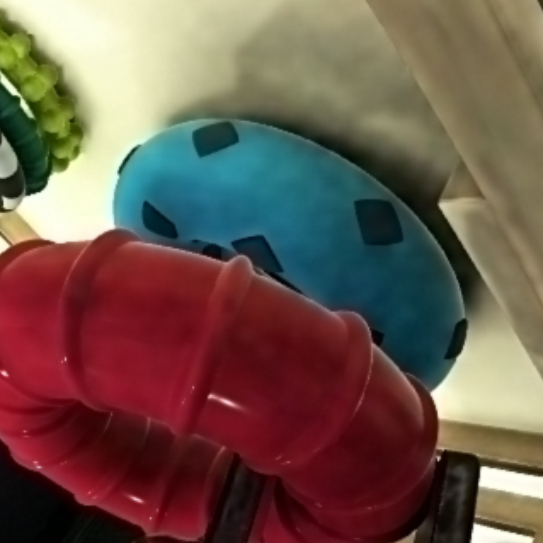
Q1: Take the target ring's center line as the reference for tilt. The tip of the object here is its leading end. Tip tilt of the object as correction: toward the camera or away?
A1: As correction, the tip should be tilted 13° toward the camera.
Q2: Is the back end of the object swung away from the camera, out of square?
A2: No
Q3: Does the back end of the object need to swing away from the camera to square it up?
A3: Yes
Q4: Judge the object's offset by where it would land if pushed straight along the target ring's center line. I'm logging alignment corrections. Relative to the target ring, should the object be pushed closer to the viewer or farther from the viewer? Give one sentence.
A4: It should be pushed farther from the viewer.
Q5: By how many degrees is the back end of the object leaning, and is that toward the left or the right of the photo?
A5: 12°, toward the right.
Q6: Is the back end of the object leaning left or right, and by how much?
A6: Right, 12°
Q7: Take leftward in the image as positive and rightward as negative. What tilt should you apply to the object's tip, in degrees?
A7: -12°
